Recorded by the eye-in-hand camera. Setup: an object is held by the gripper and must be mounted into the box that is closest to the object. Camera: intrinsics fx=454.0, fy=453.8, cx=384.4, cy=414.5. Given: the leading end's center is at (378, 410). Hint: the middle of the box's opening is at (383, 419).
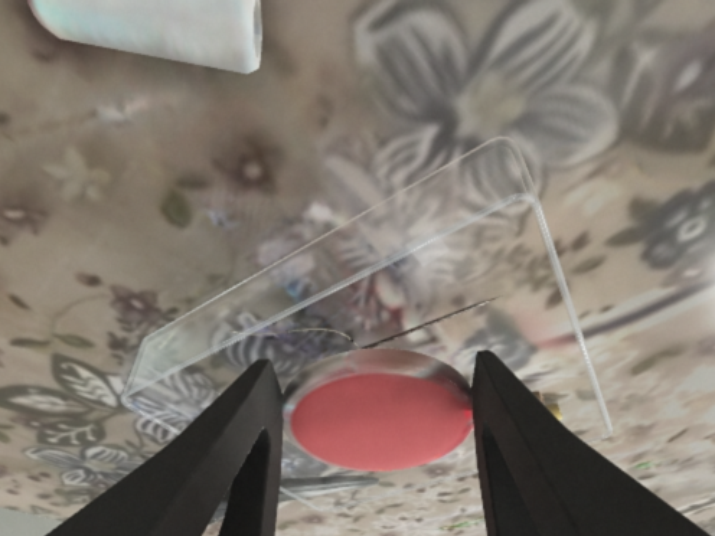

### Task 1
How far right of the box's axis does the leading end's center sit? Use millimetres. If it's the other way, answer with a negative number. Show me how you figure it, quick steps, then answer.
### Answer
Leading end at (378, 410), box at (383, 419)
Gap along the axis ≈ 2.1 mm
Pushed straight in, it lands at (378, 403)
Its miss has a component of 4.9 px left
Scale that way ≈ 3.85 px/mm
Offset = 4.9 / 3.85 = 1.3 mm
So: -1.3

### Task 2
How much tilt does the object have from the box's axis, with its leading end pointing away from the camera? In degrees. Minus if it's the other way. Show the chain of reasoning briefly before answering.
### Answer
Leading end at (378, 410)
10 mm back along its center line: (379, 444)
If it were straight, that would be at (378, 444)
The difference has a component of 0.2 px away from the camera
At about 2.16 px/mm, that's 0.2 / 2.16 = 0.1 mm
Its tail end leans asin(0.1 / 10) = 1° that way, so its leading end points toward the camera
So: -1

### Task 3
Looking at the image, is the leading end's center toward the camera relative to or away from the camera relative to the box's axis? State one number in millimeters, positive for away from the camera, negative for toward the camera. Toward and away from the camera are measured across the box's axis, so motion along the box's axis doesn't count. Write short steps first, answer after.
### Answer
Leading end at (378, 410), box at (383, 419)
Gap along the axis ≈ 2.1 mm
Pushed straight in, it lands at (378, 403)
Its miss has a component of 16.0 px toward the camera
Scale that way ≈ 2.21 px/mm
Offset = 16.0 / 2.21 = 7.2 mm
So: -7.2
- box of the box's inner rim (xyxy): [118, 192, 611, 511]
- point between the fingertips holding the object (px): (375, 375)
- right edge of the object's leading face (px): (472, 407)
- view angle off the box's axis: 56°
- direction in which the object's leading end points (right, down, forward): [-0.03, -0.83, 0.56]
